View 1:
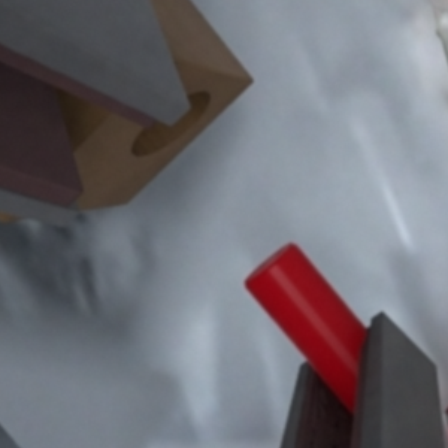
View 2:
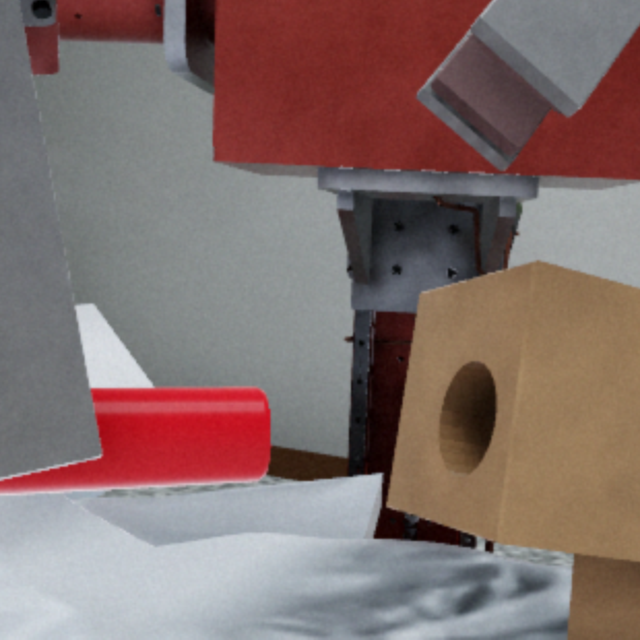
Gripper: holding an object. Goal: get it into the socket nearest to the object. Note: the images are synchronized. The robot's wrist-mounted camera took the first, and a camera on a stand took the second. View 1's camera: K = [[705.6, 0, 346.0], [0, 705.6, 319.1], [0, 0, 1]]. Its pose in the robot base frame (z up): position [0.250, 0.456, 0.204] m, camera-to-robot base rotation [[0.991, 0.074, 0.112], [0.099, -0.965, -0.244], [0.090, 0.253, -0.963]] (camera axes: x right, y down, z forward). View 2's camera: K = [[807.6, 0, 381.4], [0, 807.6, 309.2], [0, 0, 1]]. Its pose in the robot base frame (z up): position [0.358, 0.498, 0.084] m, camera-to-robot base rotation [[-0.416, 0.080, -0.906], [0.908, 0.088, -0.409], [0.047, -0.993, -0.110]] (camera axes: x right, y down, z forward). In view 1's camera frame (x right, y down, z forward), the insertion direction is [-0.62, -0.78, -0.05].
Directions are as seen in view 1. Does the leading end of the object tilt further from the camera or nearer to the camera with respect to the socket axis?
nearer
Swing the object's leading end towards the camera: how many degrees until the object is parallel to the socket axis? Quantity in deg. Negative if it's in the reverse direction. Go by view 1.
-10.9
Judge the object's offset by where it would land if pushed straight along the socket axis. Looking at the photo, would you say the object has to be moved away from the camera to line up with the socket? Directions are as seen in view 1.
No
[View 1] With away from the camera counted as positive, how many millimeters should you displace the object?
-9.4 mm
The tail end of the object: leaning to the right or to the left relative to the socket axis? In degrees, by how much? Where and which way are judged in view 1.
1.3 degrees right
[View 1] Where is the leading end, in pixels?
(267, 262)
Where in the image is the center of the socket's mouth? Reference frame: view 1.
(171, 124)
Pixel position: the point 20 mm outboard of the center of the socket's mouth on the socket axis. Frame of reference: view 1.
(233, 201)
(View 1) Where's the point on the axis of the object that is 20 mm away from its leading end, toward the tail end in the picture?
(324, 329)
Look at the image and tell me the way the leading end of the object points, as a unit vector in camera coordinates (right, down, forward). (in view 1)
[-0.62, -0.75, -0.24]
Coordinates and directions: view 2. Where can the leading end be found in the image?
(262, 433)
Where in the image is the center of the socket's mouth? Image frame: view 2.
(466, 418)
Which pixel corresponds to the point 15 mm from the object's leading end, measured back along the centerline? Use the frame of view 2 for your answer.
(165, 436)
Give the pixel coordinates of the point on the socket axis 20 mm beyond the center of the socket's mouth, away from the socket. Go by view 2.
(358, 397)
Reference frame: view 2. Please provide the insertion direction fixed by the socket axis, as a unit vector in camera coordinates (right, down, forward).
[0.91, 0.21, 0.35]
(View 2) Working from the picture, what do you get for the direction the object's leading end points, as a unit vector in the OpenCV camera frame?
[0.94, 0.02, 0.34]
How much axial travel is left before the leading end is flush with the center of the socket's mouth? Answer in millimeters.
33.2 mm
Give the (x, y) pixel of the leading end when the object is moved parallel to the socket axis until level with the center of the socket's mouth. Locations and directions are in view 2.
(444, 463)
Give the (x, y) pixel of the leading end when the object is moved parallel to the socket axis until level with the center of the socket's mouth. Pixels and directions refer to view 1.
(171, 142)
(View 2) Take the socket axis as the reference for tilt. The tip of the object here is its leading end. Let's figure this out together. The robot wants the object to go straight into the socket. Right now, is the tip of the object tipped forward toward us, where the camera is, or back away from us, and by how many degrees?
Forward toward us, 2.1 degrees.
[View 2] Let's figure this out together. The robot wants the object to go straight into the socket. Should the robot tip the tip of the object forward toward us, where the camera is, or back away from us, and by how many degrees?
Back away from us, 2.1 degrees.
